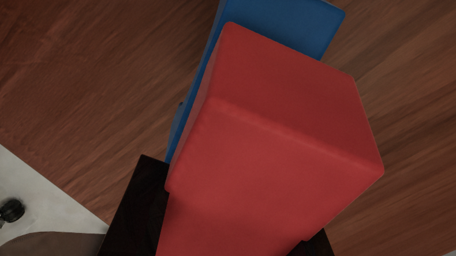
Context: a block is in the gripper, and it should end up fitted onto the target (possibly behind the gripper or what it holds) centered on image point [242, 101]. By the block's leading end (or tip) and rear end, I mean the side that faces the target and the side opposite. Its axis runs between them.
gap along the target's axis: 1.28 cm
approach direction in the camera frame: [0.02, -0.55, 0.83]
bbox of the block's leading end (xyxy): [149, 16, 355, 226]
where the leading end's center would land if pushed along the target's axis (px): [229, 125]
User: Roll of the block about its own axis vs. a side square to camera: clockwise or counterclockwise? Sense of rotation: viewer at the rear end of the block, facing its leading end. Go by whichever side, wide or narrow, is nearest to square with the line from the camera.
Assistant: clockwise
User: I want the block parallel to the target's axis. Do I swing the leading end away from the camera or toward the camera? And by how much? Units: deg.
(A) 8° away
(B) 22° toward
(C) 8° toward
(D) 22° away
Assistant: A
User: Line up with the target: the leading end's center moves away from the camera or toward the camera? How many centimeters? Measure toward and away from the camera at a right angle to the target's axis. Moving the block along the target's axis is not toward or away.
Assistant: toward, 0.67 cm
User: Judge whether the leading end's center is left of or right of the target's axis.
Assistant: left
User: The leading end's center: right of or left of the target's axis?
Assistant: left
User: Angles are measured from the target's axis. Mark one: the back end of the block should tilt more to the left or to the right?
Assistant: right
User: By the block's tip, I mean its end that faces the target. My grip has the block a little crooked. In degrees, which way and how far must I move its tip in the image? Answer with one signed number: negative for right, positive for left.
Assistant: 9°
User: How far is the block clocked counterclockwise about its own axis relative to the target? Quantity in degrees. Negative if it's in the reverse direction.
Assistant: -1
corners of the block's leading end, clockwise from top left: [227, 16], [355, 75], [234, 226], [149, 195]
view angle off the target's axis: 24°
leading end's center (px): [231, 147]
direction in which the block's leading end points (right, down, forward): [0.14, -0.68, 0.72]
